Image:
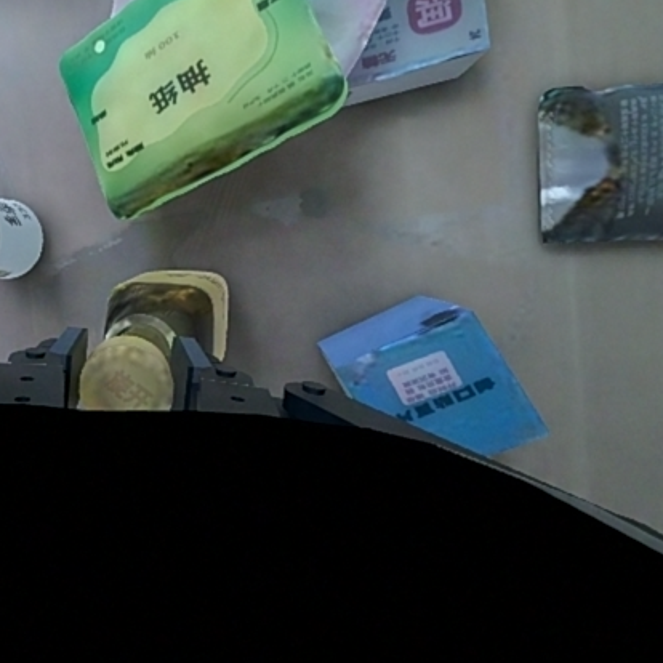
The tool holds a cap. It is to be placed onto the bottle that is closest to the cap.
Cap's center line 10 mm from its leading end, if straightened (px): (117, 385)

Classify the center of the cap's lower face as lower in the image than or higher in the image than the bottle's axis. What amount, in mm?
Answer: 2.9 mm higher

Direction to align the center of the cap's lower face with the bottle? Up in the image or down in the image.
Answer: Down
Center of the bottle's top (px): (133, 360)
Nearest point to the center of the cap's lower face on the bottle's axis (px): (109, 383)

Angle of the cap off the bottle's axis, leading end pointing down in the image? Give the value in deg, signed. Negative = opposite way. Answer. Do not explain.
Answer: -3
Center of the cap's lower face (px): (126, 376)
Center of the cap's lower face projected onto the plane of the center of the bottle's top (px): (147, 354)
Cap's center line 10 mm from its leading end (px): (125, 386)

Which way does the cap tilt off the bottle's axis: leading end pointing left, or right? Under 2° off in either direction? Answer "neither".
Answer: Left

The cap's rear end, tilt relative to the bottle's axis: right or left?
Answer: Right

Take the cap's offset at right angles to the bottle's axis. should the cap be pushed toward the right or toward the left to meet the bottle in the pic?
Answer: toward the left
